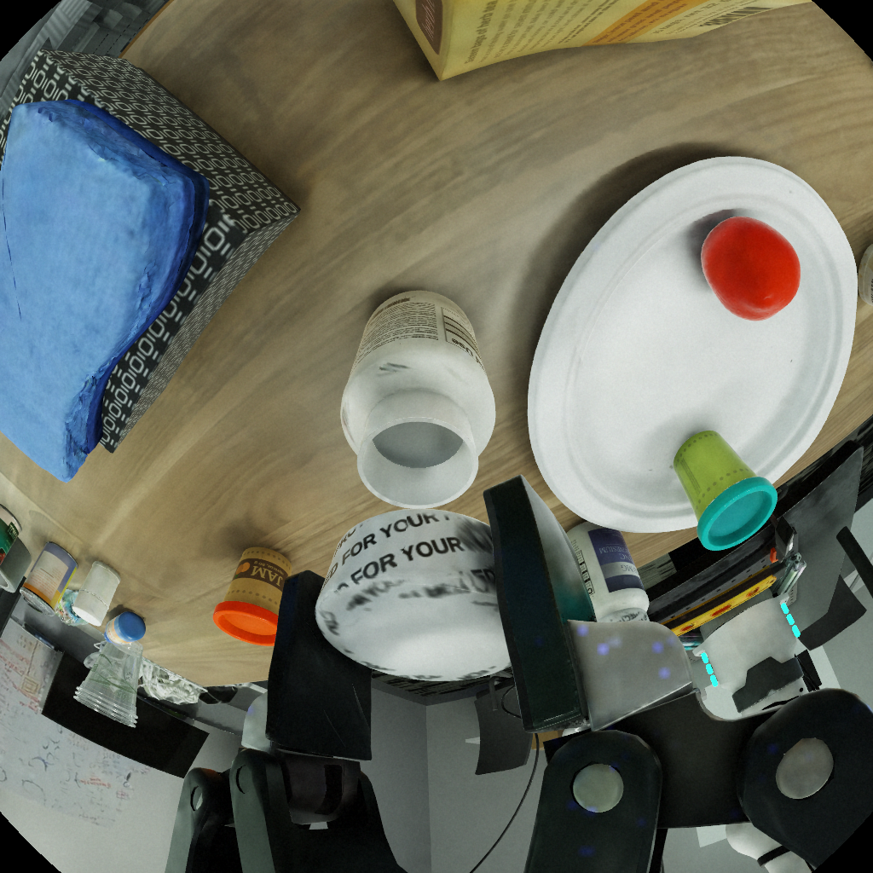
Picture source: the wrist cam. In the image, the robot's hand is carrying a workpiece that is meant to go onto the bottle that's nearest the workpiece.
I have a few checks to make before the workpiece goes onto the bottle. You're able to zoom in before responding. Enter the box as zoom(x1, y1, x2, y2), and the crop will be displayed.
zoom(280, 370, 610, 700)
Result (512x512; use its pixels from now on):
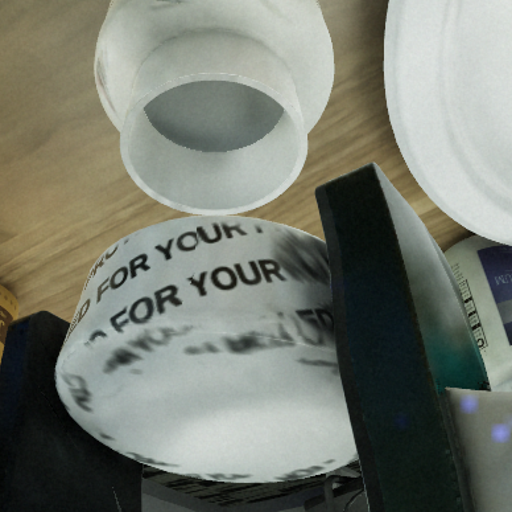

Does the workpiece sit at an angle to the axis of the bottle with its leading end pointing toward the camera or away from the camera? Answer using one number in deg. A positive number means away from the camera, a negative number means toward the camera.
5

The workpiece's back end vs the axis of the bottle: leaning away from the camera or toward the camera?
Toward

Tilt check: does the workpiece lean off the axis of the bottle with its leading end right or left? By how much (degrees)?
Right, 5 degrees

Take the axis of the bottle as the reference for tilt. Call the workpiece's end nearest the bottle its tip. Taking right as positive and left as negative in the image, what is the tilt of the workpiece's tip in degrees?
5°

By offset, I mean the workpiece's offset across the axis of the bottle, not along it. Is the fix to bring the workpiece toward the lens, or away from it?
Toward the lens, 1.9 mm.

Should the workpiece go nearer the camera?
Yes

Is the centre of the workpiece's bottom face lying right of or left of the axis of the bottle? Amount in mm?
Right, 2.6 mm

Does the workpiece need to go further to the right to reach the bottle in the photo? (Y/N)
N

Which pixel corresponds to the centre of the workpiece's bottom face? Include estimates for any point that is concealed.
(234, 313)

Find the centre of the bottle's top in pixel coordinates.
(213, 151)

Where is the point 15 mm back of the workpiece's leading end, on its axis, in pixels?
(225, 412)

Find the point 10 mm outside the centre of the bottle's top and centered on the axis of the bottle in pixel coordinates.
(213, 195)

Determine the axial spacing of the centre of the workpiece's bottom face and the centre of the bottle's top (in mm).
29.9 mm

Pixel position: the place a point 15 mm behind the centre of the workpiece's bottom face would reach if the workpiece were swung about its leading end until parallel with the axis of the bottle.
(237, 417)

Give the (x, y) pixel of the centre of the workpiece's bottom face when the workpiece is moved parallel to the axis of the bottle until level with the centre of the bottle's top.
(229, 160)

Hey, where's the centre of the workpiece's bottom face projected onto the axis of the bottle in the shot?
(214, 305)

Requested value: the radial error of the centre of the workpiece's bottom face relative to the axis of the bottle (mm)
3.2 mm
